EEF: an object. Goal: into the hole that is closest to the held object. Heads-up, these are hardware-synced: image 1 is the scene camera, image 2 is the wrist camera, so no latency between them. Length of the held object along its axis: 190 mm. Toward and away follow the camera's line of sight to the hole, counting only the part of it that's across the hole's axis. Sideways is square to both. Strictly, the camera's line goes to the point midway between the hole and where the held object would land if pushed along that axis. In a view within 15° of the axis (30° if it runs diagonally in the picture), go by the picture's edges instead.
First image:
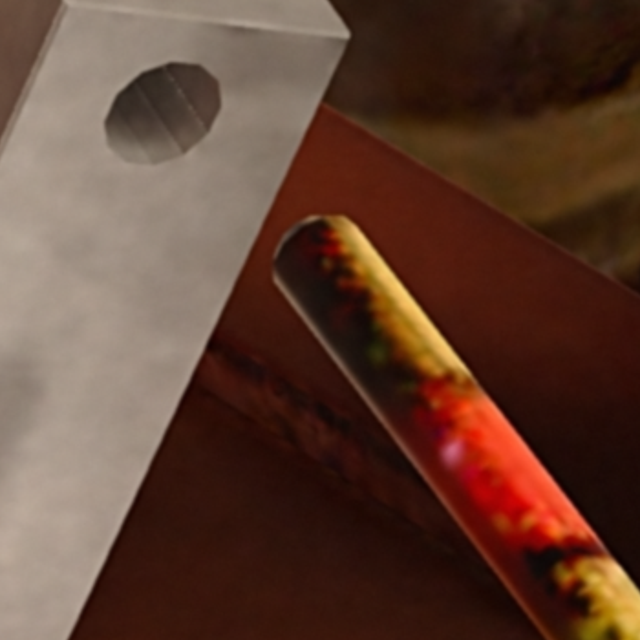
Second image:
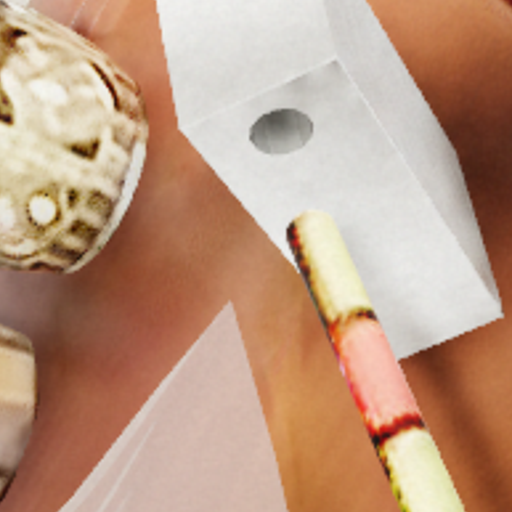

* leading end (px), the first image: (305,240)
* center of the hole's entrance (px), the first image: (162,113)
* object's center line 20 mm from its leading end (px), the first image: (442,418)
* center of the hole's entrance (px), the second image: (281,132)
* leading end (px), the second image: (306,221)
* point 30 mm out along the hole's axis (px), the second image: (317,293)
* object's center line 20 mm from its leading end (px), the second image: (354,332)
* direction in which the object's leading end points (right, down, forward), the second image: [-0.35, -0.80, 0.48]
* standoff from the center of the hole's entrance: 20.3 mm
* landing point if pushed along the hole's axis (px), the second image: (281,114)
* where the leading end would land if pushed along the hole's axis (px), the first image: (197,81)
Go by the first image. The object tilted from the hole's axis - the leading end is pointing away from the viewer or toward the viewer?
toward
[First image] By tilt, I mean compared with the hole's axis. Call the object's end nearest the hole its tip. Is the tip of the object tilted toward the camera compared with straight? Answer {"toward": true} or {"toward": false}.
{"toward": true}
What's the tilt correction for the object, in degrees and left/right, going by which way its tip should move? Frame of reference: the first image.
3° right
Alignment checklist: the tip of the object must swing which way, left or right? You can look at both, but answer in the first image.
right
